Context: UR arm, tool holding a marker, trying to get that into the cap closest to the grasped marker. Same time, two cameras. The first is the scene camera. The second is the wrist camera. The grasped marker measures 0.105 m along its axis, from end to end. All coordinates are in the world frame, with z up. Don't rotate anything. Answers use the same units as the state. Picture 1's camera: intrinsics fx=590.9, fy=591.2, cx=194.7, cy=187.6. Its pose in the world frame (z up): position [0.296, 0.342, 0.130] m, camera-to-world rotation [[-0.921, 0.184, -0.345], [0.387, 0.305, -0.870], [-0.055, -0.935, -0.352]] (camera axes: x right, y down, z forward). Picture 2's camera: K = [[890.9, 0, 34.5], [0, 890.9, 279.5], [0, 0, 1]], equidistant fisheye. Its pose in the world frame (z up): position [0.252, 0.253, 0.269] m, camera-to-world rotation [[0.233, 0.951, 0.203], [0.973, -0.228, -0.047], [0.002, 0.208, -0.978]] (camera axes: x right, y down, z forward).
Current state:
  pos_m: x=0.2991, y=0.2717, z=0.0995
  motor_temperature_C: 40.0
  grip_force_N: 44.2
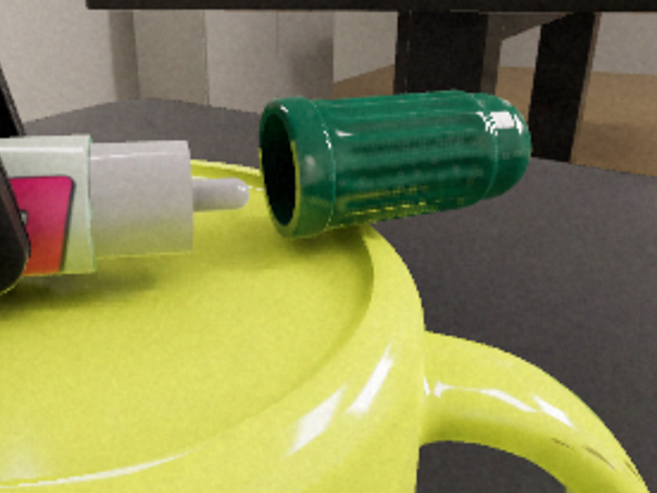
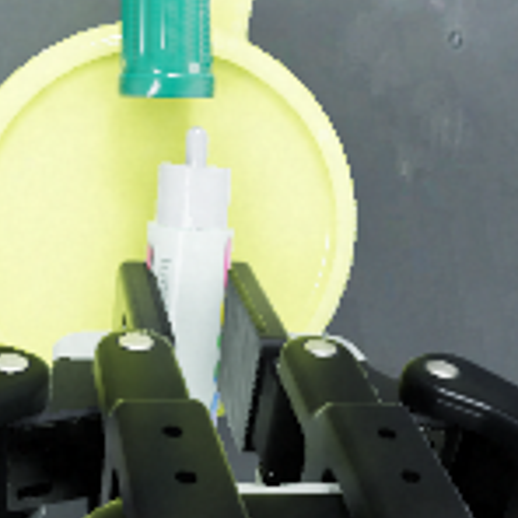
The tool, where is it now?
x=0.2991, y=0.2717, z=0.0995
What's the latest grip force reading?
44.2 N
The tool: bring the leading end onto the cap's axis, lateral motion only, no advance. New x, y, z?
x=0.2978, y=0.2658, z=0.0999
